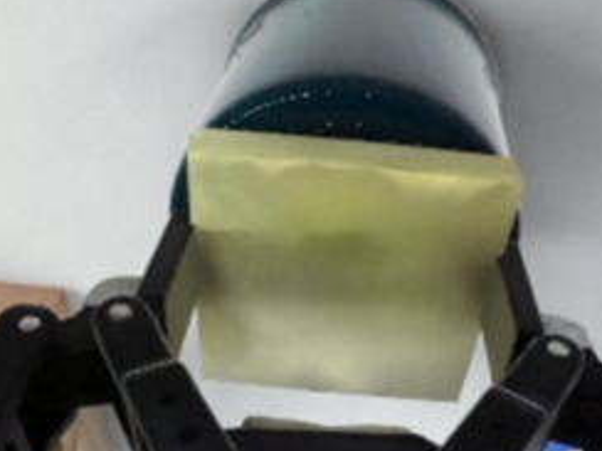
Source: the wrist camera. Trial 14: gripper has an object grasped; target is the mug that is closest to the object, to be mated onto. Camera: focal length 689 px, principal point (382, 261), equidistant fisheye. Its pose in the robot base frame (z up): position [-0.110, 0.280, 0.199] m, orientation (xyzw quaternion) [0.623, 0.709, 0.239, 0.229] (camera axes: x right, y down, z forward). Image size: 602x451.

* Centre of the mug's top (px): (341, 249)
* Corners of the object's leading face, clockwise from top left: (193, 121), (515, 158), (453, 379), (205, 352)
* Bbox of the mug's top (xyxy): [171, 88, 514, 367]
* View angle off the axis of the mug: 38°
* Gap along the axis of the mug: 2.5 mm
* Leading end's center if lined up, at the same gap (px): (340, 255)
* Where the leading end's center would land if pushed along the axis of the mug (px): (340, 262)
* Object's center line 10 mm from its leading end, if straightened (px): (336, 292)

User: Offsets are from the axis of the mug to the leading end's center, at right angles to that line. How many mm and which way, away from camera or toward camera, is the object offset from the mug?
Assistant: 4.4 mm away from the camera.

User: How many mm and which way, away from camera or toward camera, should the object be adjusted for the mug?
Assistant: 4.4 mm toward the camera.

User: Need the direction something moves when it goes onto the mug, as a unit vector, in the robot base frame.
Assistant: [0.00, 0.00, -1.00]

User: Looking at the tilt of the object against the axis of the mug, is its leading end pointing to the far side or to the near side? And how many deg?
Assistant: 0°

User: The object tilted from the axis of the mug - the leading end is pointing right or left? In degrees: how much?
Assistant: 0°

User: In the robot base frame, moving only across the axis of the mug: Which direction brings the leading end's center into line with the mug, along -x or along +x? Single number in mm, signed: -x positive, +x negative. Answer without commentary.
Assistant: 4.4

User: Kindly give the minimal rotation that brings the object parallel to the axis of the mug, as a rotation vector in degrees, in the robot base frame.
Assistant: [0, 0, 0]

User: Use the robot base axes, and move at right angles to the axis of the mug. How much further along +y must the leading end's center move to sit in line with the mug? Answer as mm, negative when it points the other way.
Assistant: -0.1
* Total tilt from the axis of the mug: 0°
